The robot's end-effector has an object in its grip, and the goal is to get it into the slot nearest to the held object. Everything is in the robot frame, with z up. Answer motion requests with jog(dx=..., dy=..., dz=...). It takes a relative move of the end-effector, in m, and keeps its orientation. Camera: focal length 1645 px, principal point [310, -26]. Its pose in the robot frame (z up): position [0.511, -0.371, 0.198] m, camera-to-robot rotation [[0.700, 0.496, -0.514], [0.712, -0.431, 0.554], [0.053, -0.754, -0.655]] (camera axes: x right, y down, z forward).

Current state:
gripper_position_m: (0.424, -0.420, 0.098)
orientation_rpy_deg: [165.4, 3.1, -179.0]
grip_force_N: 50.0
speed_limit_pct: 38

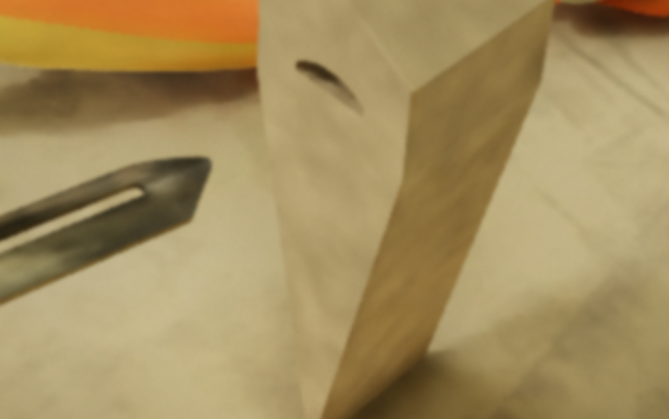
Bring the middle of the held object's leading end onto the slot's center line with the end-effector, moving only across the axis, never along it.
jog(dx=0.000, dy=0.000, dz=0.000)
